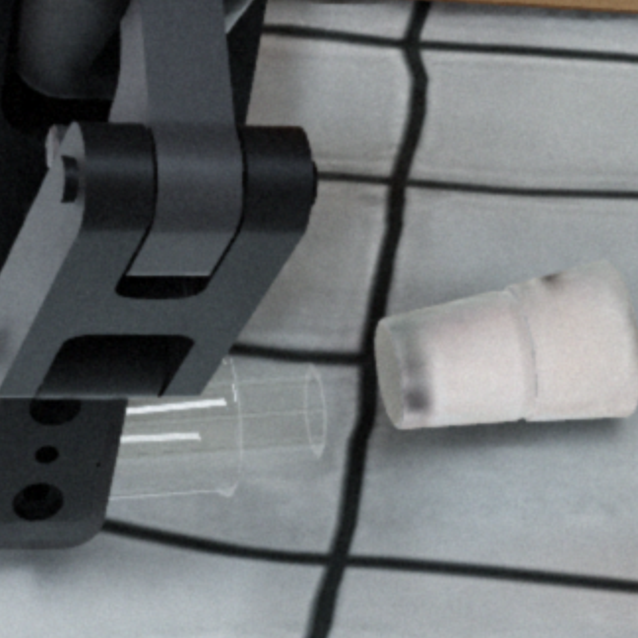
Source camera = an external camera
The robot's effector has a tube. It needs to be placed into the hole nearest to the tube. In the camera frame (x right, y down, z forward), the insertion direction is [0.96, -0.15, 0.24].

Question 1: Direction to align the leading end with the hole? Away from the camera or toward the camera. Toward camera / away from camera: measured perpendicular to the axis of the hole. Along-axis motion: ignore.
Toward
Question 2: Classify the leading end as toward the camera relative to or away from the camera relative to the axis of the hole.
Away
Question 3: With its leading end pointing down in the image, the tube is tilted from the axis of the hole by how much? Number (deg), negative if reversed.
4.8
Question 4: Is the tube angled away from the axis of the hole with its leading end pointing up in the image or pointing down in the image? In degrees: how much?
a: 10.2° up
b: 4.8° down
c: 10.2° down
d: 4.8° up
b
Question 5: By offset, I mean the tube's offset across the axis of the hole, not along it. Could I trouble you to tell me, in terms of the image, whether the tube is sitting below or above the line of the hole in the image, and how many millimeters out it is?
Below, 3.3 mm
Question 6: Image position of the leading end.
(315, 410)
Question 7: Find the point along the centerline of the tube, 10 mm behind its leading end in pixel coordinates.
(241, 416)
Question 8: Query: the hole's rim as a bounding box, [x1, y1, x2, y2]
[375, 324, 401, 423]
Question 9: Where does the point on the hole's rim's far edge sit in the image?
(378, 376)
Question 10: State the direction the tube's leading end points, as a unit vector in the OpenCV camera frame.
[0.96, -0.07, 0.26]
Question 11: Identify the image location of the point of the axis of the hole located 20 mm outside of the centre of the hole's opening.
(241, 397)
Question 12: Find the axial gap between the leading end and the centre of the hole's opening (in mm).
10.0
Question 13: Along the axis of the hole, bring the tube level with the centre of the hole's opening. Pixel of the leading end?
(388, 399)
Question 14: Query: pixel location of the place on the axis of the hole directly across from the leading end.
(315, 385)
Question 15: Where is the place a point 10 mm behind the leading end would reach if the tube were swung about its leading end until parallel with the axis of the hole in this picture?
(241, 422)
